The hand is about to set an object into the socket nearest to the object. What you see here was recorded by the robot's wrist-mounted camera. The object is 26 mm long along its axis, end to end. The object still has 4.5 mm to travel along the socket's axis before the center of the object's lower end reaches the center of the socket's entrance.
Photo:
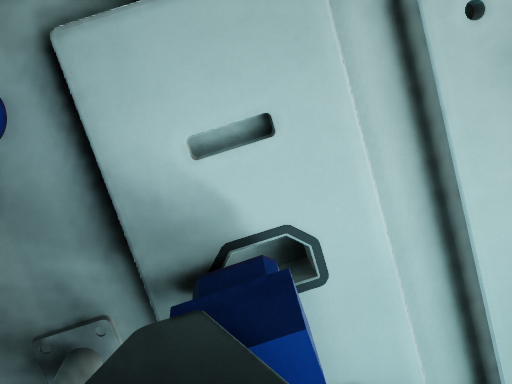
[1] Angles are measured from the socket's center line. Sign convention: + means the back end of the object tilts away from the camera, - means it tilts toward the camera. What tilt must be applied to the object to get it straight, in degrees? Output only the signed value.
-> -11
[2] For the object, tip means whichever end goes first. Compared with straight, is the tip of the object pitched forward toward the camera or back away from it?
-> The tip is pitched forward toward the camera.
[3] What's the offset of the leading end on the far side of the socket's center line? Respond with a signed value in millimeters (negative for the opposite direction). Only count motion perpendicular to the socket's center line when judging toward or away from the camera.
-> 0.1
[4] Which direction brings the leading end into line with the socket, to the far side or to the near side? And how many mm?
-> 0.1 mm to the near side
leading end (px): [237, 282]
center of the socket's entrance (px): [266, 267]
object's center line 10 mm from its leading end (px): [240, 314]
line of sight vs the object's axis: 33 deg
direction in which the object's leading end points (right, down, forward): [-0.09, -0.40, 0.91]
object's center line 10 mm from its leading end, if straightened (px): [239, 304]
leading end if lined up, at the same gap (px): [268, 276]
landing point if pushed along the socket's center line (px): [236, 273]
